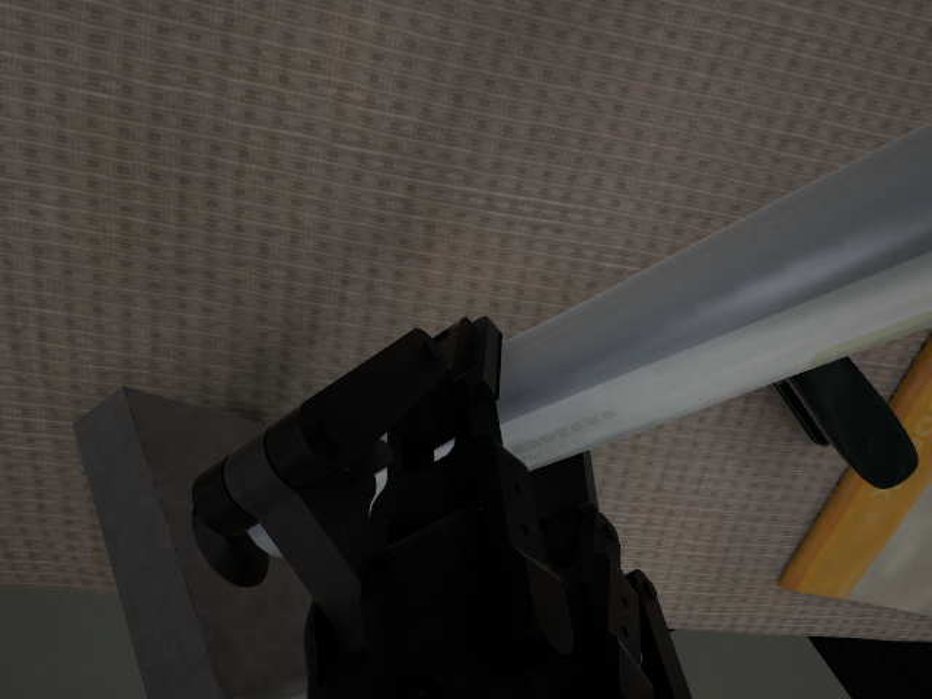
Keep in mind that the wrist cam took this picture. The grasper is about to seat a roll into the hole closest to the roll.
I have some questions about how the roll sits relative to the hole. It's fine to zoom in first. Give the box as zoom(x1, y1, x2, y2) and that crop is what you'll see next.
zoom(130, 450, 330, 650)
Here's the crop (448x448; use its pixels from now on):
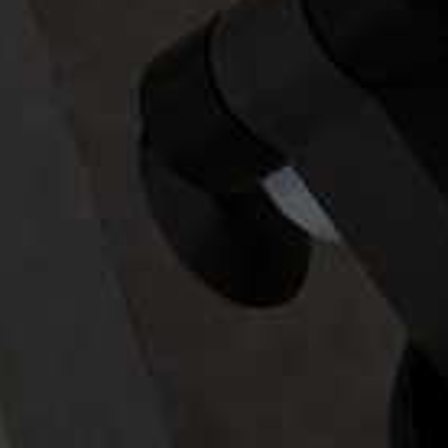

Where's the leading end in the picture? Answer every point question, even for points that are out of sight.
[338, 131]

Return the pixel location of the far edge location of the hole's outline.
[281, 162]

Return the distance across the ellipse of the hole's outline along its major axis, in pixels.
235 px

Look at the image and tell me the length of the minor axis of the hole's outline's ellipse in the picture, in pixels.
138 px

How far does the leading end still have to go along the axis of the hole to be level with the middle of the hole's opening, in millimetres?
18 mm

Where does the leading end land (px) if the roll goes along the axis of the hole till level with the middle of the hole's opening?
[260, 185]

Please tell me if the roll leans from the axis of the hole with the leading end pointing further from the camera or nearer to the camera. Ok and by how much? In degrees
Further, 24°

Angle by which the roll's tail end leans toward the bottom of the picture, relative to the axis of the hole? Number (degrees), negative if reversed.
7

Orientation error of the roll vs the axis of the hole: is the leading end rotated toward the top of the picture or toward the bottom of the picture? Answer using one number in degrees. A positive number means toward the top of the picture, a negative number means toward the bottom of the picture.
7

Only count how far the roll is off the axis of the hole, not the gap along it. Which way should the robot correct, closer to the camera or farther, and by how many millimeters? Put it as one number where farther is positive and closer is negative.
-10 mm

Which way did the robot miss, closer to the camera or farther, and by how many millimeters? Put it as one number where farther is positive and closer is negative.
+10 mm
